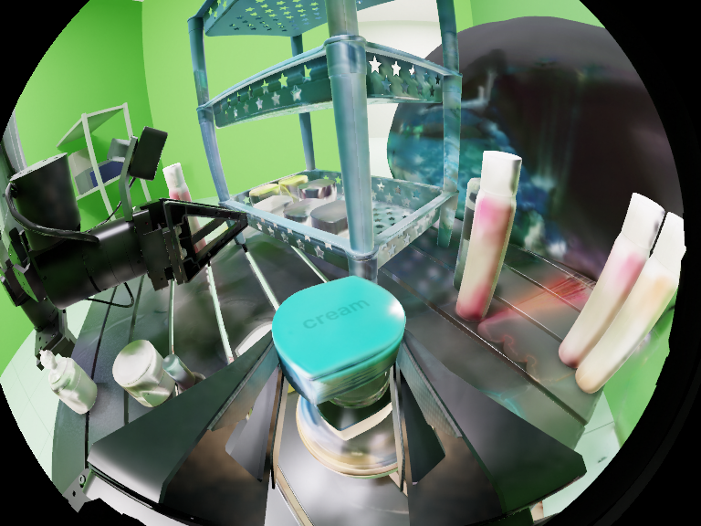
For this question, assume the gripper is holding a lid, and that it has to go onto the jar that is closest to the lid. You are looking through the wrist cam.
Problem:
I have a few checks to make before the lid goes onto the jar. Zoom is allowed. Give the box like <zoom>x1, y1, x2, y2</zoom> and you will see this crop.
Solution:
<zoom>240, 260, 440, 460</zoom>
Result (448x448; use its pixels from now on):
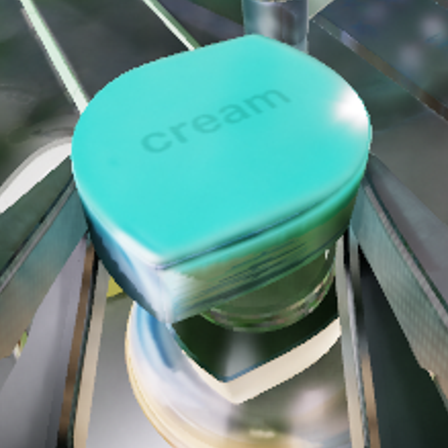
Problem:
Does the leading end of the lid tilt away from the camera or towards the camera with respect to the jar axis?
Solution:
towards
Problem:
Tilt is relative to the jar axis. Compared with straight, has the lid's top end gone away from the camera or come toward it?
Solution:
Away
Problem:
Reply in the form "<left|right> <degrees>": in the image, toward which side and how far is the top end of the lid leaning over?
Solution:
right 6
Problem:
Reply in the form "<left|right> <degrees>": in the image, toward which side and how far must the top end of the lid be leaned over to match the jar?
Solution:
left 6
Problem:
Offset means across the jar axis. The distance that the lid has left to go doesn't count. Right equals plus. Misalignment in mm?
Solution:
-4.1 mm
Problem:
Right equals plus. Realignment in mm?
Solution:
4.1 mm
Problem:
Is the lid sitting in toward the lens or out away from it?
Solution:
in
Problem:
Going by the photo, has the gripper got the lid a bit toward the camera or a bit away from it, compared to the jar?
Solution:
A bit toward the camera, 2.7 mm.
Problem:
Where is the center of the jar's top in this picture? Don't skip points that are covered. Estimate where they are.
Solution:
(252, 240)
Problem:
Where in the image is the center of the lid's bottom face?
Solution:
(222, 184)
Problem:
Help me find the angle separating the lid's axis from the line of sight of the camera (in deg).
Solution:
45°
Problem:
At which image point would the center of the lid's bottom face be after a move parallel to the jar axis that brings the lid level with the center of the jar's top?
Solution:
(234, 253)
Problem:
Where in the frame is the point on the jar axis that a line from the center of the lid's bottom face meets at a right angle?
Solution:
(243, 169)
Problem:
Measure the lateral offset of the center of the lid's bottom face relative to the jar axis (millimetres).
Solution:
4.9 mm
